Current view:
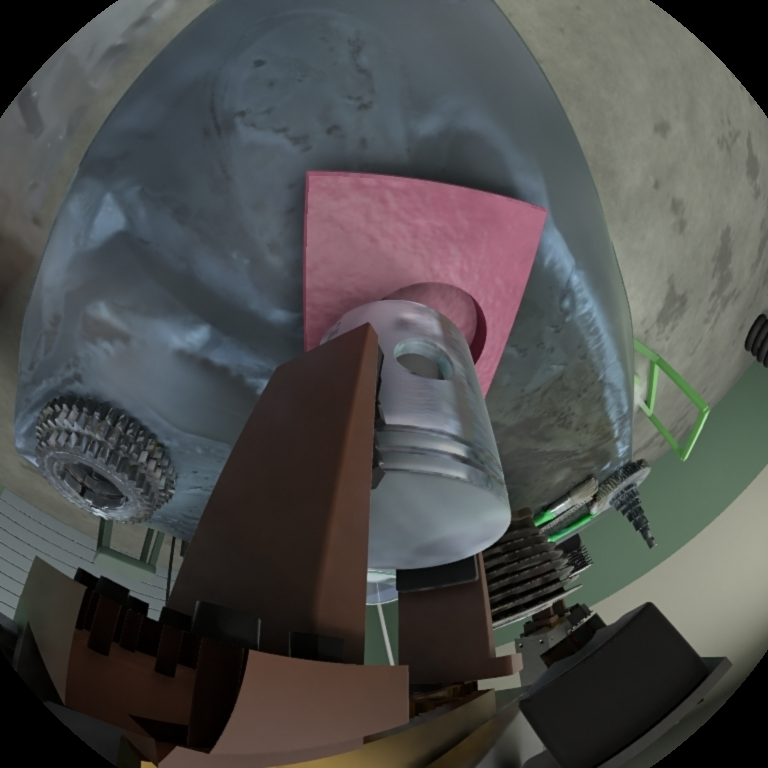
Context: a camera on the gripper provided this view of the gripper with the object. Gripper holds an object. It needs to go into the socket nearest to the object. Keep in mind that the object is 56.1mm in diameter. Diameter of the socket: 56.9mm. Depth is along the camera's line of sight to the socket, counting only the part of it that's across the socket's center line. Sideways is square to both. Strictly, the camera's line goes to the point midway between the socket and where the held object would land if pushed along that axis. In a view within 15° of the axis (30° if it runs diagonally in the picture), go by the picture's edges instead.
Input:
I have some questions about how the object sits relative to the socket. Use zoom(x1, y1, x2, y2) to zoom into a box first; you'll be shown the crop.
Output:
zoom(120, 220, 560, 660)
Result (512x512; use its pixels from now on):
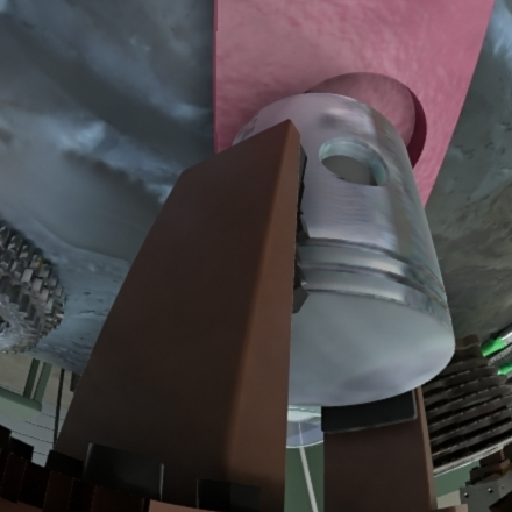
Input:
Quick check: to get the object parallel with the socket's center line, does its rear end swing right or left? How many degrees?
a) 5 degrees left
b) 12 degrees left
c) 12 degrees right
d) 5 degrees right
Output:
c
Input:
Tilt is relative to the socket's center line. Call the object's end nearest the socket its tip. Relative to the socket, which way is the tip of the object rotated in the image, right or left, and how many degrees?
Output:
Right, 12 degrees
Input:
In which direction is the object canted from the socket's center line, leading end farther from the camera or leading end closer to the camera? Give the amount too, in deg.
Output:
farther, 5 degrees
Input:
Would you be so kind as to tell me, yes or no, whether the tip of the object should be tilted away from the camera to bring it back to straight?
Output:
No
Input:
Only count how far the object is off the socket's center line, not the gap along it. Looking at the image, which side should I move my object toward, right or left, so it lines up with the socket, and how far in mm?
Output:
Right, 13.9 mm
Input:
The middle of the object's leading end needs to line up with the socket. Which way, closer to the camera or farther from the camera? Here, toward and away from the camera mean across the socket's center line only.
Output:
farther
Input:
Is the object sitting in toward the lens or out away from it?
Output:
in
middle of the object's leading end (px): (318, 175)
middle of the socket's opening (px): (352, 148)
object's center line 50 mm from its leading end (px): (315, 318)
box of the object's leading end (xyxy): [229, 92, 408, 237]
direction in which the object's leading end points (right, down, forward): [0.04, -0.65, 0.76]
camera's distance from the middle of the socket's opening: 13.1 cm
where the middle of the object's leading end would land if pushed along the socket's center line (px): (309, 150)
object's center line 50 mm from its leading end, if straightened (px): (367, 314)
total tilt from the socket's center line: 13 degrees
